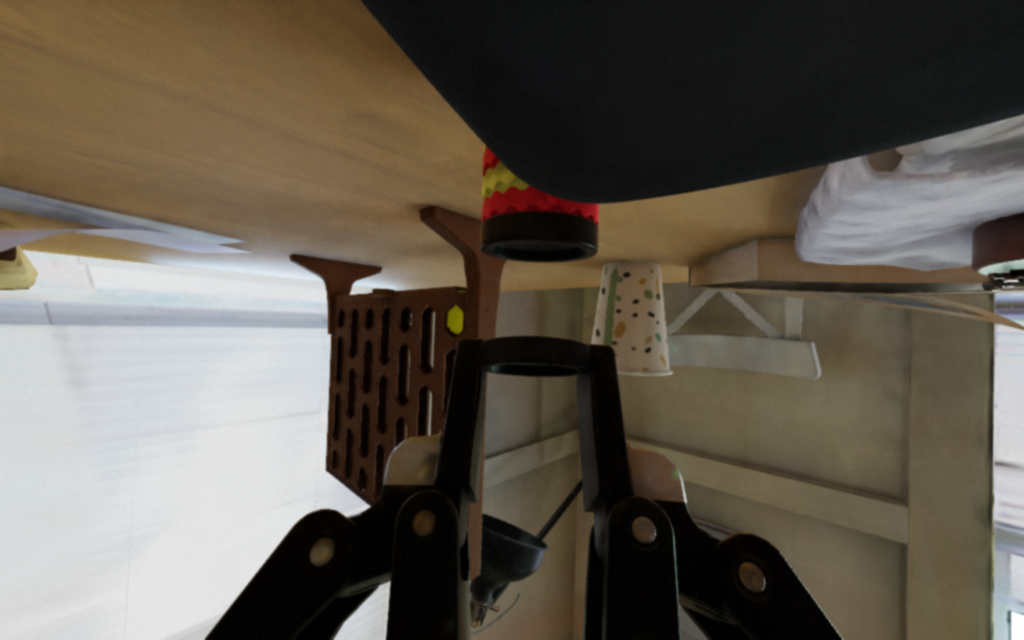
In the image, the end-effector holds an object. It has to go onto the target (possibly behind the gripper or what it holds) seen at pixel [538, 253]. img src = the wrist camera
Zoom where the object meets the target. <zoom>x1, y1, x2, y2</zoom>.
<zoom>440, 180, 660, 400</zoom>
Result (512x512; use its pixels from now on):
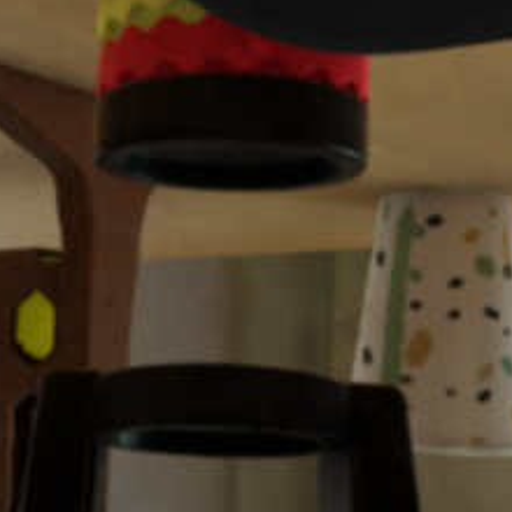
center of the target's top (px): [228, 169]
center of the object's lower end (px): [219, 390]
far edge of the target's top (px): [227, 193]
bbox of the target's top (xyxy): [95, 137, 367, 193]
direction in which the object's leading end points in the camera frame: [0.04, -0.97, 0.25]
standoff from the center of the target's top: 26 mm
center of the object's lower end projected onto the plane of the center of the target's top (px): [226, 172]

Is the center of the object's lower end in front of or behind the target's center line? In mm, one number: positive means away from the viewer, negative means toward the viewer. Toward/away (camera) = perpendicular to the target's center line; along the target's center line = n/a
2

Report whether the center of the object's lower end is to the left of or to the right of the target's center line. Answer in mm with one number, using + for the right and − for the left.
0

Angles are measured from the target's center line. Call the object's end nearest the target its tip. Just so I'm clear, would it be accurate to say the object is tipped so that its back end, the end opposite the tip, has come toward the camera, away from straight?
Yes

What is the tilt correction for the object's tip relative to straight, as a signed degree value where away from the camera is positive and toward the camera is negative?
-14°

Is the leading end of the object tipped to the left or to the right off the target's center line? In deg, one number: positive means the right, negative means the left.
0
